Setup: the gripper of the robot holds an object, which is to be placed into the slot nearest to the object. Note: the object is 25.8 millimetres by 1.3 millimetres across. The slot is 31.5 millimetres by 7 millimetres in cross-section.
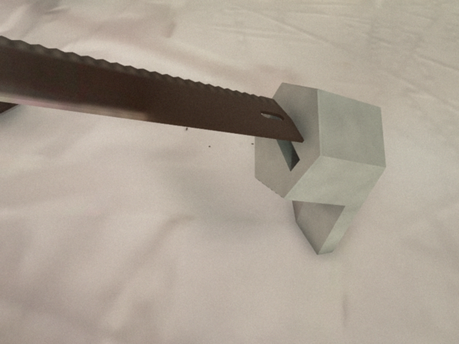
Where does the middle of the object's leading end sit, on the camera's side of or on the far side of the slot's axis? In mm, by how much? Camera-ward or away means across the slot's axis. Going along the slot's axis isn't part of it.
Camera's side, 5.1 mm
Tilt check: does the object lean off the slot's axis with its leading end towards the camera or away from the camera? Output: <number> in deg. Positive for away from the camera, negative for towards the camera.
10
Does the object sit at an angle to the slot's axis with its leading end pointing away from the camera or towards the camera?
Away
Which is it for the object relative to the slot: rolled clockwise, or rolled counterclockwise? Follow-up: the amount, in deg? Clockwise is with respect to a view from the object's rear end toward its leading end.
Counterclockwise, 3°
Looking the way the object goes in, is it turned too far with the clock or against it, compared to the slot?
Against it
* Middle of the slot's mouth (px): (282, 138)
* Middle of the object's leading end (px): (290, 120)
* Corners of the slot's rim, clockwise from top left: (275, 108), (300, 159), (290, 171), (267, 120)
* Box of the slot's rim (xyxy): [267, 108, 300, 171]
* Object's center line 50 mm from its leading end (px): (180, 99)
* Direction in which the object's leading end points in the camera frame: [0.81, 0.04, 0.59]
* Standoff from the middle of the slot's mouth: 1.6 mm
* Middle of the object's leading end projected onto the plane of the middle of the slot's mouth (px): (294, 121)
